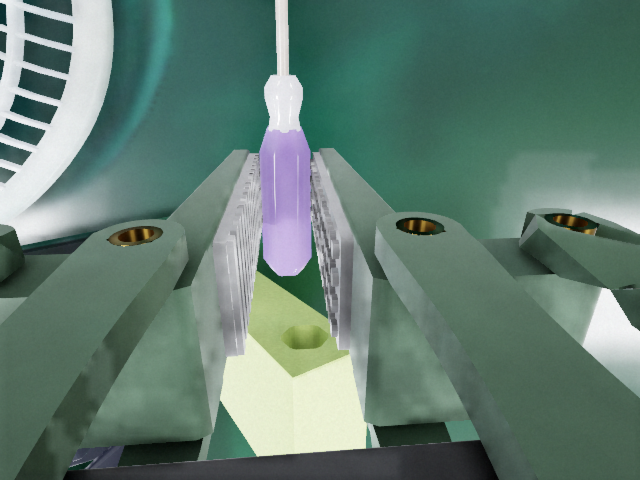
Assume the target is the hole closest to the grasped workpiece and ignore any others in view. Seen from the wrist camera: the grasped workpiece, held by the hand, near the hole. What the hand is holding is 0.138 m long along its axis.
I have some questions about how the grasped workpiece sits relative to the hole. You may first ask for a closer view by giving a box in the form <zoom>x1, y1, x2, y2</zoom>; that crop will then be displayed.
<zoom>150, 110, 470, 430</zoom>
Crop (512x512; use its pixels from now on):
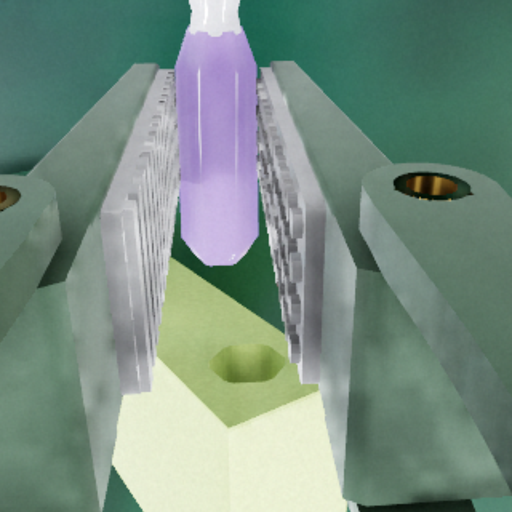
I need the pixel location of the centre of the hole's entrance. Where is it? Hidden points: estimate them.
[247, 362]
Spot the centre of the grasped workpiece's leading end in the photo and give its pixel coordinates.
[220, 254]
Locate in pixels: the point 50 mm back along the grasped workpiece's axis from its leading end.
[214, 15]
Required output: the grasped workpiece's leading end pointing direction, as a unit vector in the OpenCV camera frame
[-0.02, 0.90, 0.44]
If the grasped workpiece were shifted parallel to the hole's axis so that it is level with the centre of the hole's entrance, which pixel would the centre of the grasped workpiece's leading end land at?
[223, 358]
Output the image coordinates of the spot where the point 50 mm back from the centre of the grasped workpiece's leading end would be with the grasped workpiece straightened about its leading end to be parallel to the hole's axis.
[213, 12]
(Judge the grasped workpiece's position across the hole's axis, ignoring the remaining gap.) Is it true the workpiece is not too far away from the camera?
No
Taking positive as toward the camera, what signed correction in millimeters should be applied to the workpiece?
+2.2 mm
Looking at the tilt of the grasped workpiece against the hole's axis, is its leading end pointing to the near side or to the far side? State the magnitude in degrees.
Far side, 9 degrees
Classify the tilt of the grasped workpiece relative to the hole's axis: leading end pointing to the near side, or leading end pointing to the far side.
Far side
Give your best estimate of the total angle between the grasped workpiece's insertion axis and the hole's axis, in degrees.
9 degrees
